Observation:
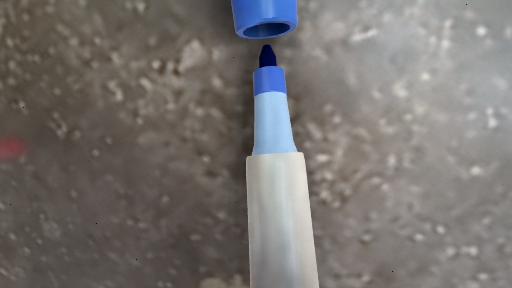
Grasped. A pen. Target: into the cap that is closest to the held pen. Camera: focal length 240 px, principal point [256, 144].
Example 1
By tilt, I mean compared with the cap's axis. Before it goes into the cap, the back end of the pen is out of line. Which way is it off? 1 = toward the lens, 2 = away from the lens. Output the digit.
1
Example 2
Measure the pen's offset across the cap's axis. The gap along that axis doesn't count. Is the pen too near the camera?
No
